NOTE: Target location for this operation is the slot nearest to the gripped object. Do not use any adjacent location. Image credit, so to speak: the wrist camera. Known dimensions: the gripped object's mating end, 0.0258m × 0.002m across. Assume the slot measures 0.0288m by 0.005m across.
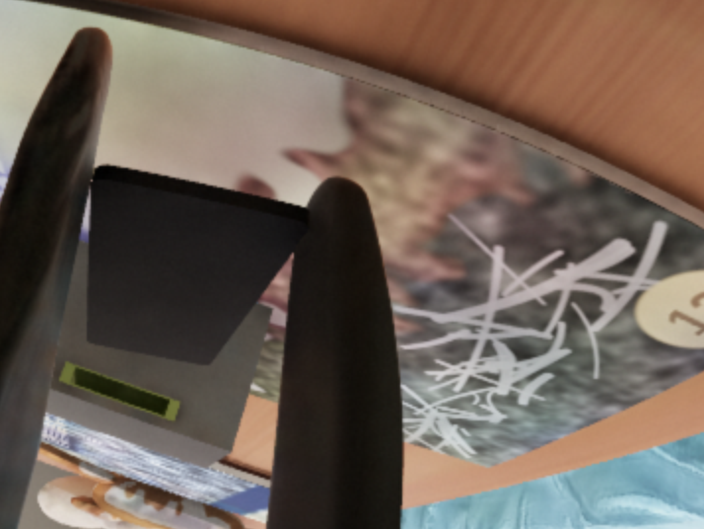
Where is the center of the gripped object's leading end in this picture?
(149, 350)

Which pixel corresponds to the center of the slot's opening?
(119, 391)

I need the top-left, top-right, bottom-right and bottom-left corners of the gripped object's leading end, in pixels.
(89, 334), (210, 357), (208, 366), (88, 343)

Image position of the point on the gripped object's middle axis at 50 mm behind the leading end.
(183, 252)

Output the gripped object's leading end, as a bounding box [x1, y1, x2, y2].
[88, 334, 210, 366]

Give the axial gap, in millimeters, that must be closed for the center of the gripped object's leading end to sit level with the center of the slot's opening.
Hard to tell when looking along the axis: roughly 39 to 58 mm. A look from the side would help.

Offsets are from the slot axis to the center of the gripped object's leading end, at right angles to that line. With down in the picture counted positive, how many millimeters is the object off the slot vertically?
3.8 mm

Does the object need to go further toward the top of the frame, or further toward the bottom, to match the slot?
Further toward the top

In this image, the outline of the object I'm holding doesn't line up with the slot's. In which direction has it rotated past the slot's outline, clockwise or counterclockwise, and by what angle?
Counterclockwise, 9°.

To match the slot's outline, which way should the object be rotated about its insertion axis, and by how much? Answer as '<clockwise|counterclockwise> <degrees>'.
clockwise 9

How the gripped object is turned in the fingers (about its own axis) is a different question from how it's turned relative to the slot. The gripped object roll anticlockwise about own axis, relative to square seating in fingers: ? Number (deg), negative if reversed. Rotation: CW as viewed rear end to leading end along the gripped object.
0

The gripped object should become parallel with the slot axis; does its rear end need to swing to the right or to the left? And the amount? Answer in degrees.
Right, 1°

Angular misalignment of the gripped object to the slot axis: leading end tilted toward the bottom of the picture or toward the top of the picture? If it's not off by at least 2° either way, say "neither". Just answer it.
neither

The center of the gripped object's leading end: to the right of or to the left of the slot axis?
Right

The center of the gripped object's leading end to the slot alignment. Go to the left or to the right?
Left
